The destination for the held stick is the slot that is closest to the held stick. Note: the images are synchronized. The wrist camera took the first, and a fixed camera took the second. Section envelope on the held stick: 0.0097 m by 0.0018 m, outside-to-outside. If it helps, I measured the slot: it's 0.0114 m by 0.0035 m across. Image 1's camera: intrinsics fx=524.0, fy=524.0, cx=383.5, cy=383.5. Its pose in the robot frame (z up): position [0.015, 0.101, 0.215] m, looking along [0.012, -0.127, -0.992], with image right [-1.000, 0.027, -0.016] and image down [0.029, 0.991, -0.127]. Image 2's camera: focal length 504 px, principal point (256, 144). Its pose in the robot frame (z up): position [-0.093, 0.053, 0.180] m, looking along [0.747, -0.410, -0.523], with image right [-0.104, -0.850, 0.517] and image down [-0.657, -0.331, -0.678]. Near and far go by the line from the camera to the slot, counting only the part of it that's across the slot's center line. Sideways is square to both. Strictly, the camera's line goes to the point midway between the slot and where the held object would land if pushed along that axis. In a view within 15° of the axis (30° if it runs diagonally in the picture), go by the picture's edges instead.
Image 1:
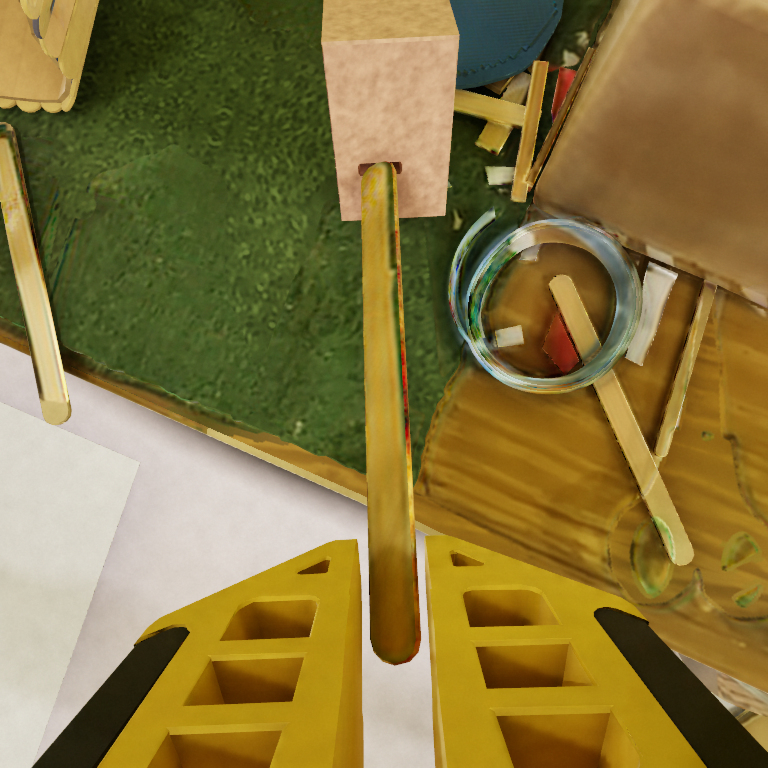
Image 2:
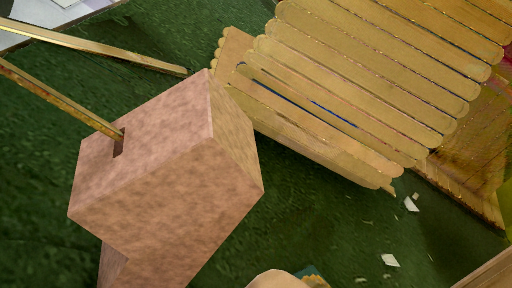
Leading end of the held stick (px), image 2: (122, 137)
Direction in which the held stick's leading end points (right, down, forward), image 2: [0.69, 0.49, 0.54]
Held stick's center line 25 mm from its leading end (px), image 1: (380, 244)
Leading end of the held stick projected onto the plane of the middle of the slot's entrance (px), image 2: (123, 138)
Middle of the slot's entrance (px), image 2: (118, 142)
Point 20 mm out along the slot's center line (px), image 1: (383, 217)
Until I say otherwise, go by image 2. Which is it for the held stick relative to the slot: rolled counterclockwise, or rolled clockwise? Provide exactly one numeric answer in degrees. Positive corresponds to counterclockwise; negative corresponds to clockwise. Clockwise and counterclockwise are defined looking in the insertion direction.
27
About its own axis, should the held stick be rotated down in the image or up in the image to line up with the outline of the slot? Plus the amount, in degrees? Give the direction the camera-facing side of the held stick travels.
Down, 27°
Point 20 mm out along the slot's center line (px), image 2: (65, 95)
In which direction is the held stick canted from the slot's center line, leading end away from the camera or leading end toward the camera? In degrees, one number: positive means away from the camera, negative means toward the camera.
-8
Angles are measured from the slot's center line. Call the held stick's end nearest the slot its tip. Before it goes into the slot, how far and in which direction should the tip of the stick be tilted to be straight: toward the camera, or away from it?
8° away from the camera
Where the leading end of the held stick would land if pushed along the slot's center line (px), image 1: (377, 163)
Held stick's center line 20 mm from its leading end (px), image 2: (57, 99)
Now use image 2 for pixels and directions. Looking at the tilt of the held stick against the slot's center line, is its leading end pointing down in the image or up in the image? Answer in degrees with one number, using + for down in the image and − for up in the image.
-10
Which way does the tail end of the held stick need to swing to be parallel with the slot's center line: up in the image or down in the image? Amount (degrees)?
Up, 10°
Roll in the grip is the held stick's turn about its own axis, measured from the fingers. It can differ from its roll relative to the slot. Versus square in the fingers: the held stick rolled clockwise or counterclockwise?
Counterclockwise
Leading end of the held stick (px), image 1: (377, 164)
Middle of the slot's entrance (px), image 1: (380, 168)
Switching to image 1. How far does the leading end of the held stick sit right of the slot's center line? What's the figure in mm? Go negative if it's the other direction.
-0.5
